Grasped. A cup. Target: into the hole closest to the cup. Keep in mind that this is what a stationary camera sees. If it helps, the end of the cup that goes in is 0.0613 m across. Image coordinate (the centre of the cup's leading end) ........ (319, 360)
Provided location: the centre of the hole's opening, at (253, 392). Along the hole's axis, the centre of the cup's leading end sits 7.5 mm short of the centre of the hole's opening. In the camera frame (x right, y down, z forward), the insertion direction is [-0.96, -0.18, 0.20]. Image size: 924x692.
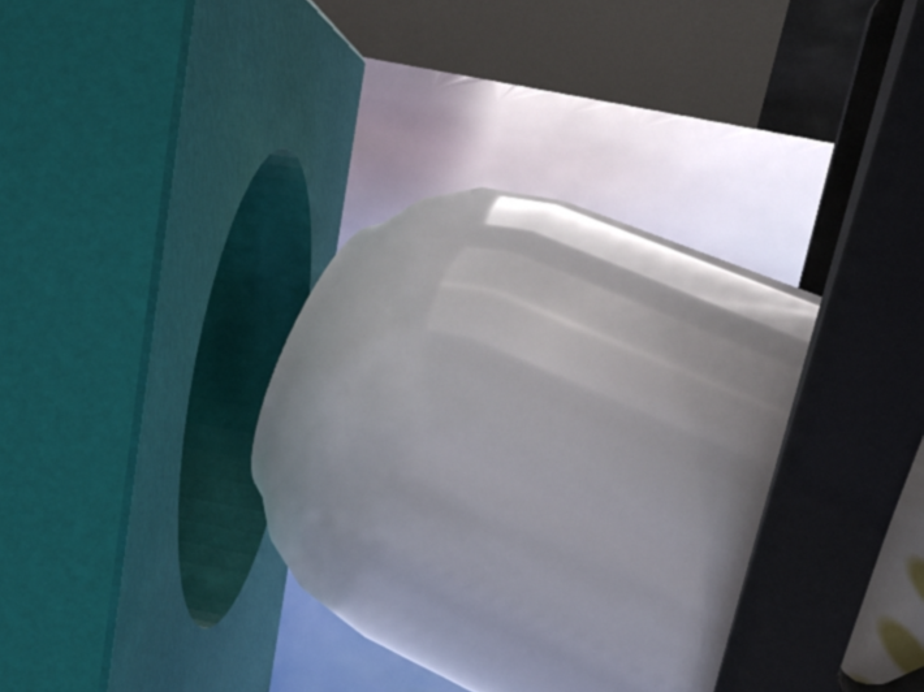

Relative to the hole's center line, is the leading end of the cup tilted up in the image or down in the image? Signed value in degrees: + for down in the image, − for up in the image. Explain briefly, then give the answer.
Leading end at (319, 360)
50 mm back along its center line: (675, 517)
If it were straight, that would be at (703, 423)
The difference has a component of 96.4 px down in the image
At about 7.96 px/mm, that's 96.4 / 7.96 = 12.1 mm
Its back end leans asin(12.1 / 50) = 14° that way, so its leading end points up in the image
Final answer: -14

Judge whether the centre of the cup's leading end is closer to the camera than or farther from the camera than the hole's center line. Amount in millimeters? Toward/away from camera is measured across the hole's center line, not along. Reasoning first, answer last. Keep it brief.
Leading end at (319, 360), hole at (253, 392)
Gap along the axis ≈ 7.5 mm
Pushed straight in, it lands at (266, 351)
Its miss has a component of 5.4 px farther from the camera
Scale that way ≈ 1.59 px/mm
Offset = 5.4 / 1.59 = 3.4 mm
Final answer: Farther, 3.4 mm

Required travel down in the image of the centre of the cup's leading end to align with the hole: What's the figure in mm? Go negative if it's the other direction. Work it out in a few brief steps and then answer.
Leading end at (319, 360), hole at (253, 392)
Gap along the axis ≈ 7.5 mm
Pushed straight in, it lands at (266, 351)
Its miss has a component of 43.2 px up in the image
Scale that way ≈ 7.45 px/mm
Offset = 43.2 / 7.45 = 5.8 mm
Final answer: 5.8

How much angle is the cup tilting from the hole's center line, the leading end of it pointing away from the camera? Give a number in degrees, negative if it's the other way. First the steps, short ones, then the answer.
If it were straight, the cup would be seen about 80° from end-on
It's seen about 76° from end-on
Its back end leans 80 - 76 = 4° closer to the camera, so its leading end points farther from the camera
Final answer: 4

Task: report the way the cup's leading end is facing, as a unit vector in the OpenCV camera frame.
[-0.88, -0.42, 0.25]
